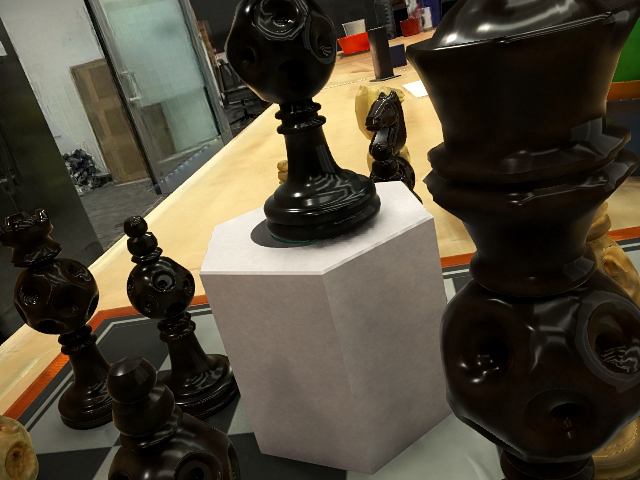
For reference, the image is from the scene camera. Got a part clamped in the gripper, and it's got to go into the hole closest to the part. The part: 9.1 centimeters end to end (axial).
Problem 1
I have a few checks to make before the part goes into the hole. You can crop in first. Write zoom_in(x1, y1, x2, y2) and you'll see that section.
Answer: zoom_in(160, 0, 540, 380)
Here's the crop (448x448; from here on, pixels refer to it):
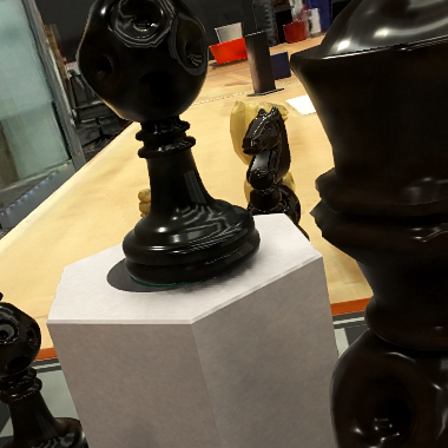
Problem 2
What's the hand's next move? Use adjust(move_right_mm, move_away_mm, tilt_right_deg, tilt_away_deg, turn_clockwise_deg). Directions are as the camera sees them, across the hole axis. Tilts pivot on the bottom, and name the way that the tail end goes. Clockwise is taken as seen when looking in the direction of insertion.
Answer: adjust(-3.8, 5.7, 0, 0, 0)
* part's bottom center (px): (194, 258)
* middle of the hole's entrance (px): (178, 260)
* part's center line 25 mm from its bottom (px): (168, 152)
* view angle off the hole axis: 70.9°
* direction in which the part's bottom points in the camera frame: [0.23, 0.90, 0.36]
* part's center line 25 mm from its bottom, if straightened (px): (168, 152)
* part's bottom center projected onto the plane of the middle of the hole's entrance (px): (195, 264)
